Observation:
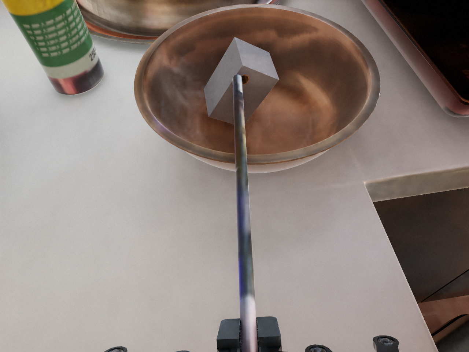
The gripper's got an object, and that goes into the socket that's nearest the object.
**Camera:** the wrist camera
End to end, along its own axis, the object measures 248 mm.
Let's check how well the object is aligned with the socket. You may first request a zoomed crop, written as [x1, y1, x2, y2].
[190, 30, 290, 130]
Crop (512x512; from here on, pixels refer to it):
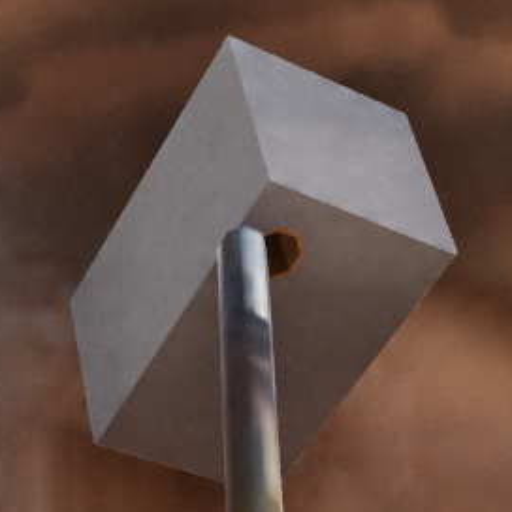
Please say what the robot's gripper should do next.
Swing the object's rear end 5 deg right and 14 deg away from the camera, pivoting on its leading end. Move the object 4.6 mm right and 4.5 mm away from the camera. Then guide it straight in.
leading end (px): [242, 247]
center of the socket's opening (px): [273, 255]
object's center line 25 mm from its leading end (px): [245, 322]
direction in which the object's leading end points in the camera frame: [-0.01, -0.67, 0.74]
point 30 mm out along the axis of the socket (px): [307, 378]
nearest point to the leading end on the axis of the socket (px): [274, 260]
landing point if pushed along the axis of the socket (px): [240, 241]
